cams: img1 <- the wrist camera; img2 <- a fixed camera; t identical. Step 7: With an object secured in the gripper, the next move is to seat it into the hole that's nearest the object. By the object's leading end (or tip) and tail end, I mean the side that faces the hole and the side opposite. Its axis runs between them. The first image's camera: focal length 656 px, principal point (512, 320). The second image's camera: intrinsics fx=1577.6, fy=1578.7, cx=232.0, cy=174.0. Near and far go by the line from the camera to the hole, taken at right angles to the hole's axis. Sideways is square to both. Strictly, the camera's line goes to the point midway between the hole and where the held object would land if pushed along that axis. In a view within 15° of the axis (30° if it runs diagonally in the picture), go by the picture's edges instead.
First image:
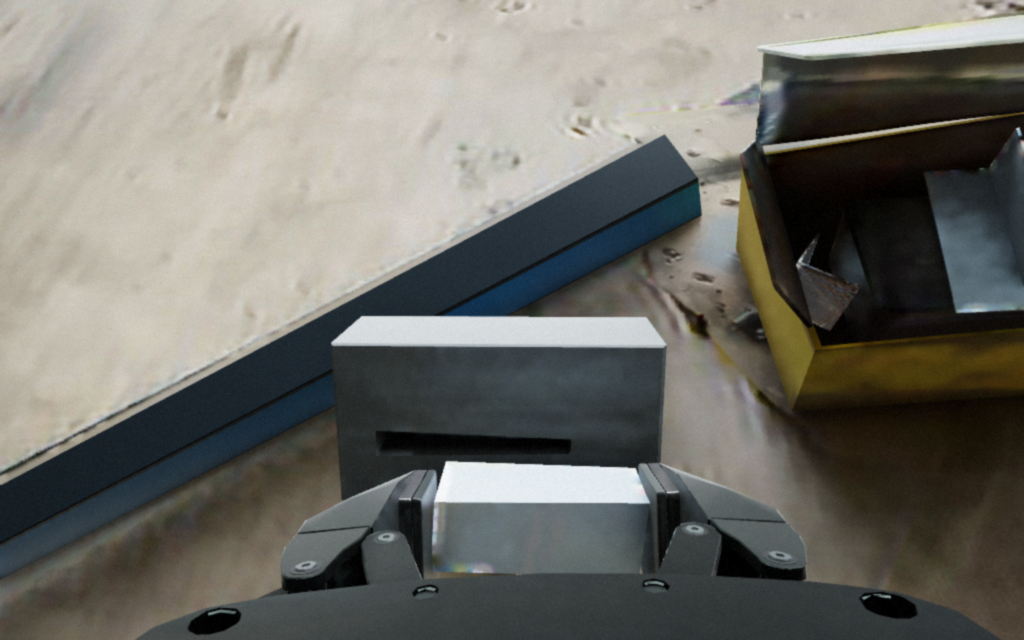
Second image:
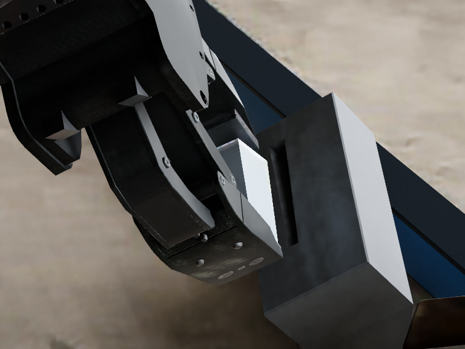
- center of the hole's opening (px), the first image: (472, 442)
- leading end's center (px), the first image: (540, 465)
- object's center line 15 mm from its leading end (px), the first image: (539, 495)
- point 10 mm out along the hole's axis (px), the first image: (469, 458)
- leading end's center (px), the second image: (272, 207)
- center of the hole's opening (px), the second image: (286, 191)
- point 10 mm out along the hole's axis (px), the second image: (272, 178)
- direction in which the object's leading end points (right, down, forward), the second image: [0.57, 0.52, 0.64]
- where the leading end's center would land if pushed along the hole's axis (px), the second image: (293, 226)
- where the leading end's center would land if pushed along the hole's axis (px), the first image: (539, 442)
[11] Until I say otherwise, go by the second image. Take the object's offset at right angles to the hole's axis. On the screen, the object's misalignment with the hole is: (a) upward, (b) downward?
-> (b) downward
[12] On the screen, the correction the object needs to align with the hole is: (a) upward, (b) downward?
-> (a) upward
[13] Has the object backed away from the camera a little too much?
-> No
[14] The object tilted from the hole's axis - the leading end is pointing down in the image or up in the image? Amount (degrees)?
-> 0 degrees
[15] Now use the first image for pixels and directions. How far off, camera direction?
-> 2.2 mm too close to the camera.
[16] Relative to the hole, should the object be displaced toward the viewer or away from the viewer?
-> Away from the viewer
